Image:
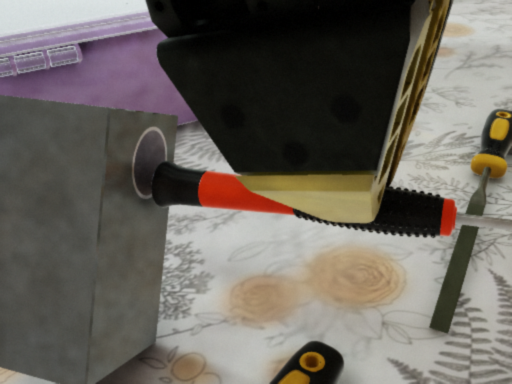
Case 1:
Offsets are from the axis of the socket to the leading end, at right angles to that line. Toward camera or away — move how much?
5.7 mm toward the camera.
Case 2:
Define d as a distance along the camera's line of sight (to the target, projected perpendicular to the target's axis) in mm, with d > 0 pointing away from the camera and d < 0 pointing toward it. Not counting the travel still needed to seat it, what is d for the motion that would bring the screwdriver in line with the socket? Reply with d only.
-5.7
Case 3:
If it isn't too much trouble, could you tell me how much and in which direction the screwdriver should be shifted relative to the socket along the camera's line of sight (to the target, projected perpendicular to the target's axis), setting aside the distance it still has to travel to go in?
5.7 mm toward the camera
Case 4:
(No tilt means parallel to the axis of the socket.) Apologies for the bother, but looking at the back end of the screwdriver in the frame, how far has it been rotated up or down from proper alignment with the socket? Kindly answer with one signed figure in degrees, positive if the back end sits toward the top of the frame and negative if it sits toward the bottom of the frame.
+2°
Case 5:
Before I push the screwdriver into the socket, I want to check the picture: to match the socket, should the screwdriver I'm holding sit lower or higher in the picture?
higher
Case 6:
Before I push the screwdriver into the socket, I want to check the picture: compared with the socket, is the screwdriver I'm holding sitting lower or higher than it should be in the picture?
lower
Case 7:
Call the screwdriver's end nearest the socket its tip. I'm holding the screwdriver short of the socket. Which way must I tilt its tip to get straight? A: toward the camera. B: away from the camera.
A
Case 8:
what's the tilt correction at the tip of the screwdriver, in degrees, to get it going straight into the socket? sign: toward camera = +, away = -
+4°
